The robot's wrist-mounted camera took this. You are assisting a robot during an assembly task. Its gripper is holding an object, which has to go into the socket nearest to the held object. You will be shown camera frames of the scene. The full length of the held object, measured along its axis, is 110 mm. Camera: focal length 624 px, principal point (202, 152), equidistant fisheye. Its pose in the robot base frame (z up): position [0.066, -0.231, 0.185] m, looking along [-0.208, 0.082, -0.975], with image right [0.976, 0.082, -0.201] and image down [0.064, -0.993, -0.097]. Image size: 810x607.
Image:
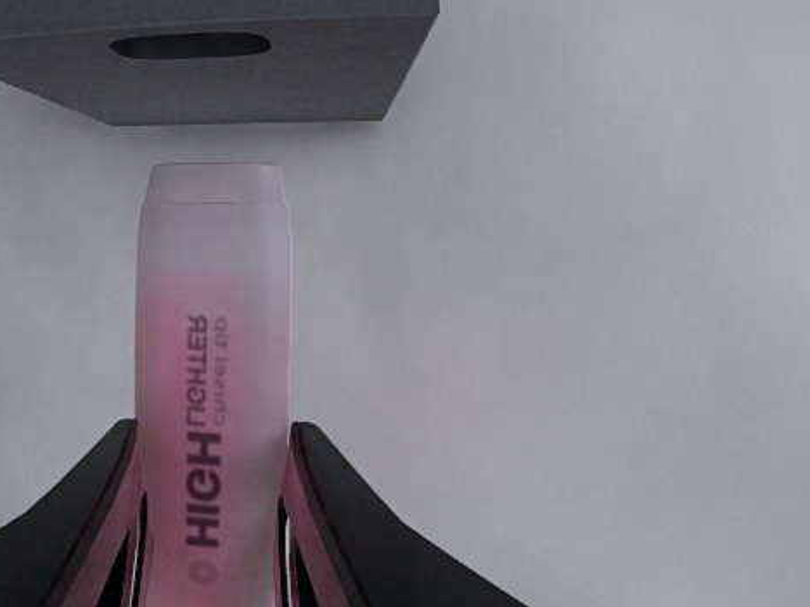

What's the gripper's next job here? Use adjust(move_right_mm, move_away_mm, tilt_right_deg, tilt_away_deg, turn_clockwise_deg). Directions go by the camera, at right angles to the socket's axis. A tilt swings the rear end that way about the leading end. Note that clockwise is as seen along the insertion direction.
adjust(-4.2, 1.7, 1, 1, 0)
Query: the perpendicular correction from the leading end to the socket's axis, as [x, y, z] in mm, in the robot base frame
[-4.4, -0.3, -0.9]
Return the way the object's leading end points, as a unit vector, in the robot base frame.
[-0.07, 1.00, -0.02]
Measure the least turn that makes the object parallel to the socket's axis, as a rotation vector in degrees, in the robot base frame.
[1, 0, 0]
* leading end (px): (215, 164)
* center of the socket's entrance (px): (190, 46)
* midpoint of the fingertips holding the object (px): (210, 455)
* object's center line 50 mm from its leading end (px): (210, 471)
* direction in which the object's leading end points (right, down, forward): [0.01, -0.99, 0.11]
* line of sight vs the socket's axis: 74.7°
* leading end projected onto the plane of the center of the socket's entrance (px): (216, 44)
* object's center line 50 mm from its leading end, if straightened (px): (213, 469)
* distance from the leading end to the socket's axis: 5 mm
